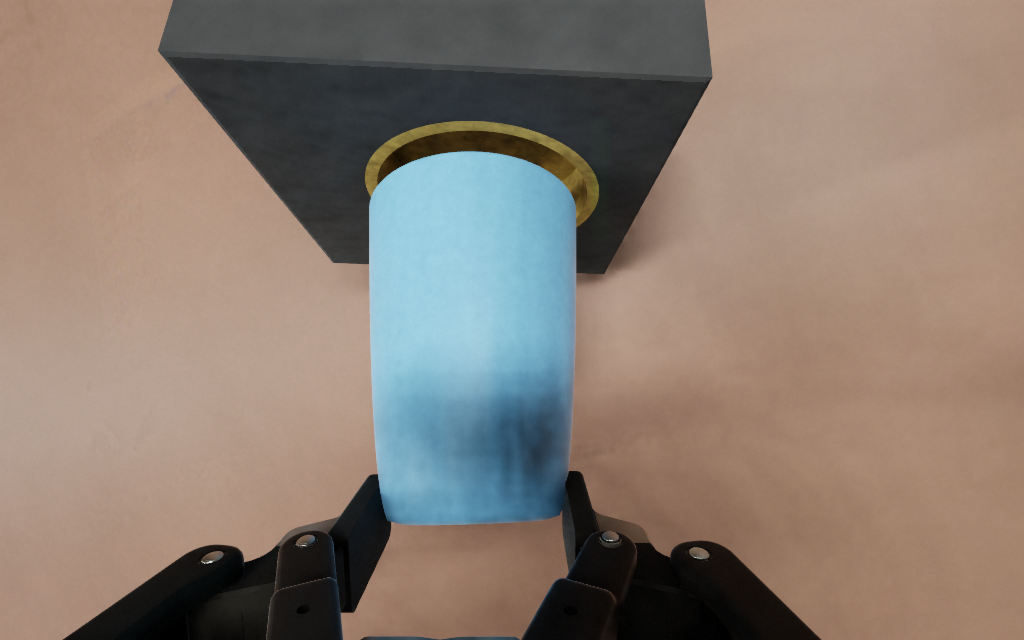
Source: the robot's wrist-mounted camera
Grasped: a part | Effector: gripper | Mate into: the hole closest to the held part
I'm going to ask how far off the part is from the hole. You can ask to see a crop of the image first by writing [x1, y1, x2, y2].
[220, 0, 830, 610]
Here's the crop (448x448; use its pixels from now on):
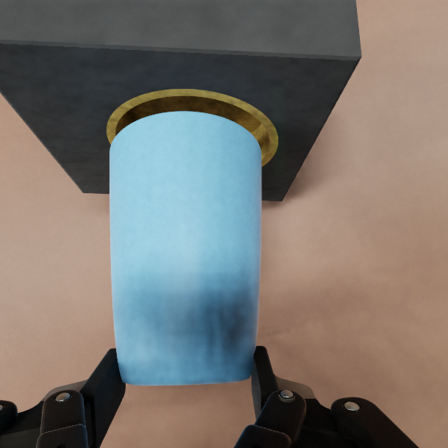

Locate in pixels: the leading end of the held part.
(186, 160)

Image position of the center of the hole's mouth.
(193, 145)

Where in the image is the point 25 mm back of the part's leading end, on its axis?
(186, 203)

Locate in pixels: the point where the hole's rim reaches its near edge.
(197, 96)

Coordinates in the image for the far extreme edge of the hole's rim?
(190, 178)

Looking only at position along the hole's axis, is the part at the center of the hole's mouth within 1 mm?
No

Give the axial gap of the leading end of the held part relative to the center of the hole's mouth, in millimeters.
10.6 mm

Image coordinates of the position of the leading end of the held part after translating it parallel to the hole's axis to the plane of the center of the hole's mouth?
(187, 143)

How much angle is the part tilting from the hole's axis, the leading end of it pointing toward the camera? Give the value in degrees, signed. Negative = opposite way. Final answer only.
-5

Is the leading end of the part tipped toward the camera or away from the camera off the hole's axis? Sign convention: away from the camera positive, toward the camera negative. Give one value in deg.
5

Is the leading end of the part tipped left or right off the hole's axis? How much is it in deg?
Left, 3 degrees

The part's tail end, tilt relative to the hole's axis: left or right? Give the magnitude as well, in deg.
Right, 3 degrees
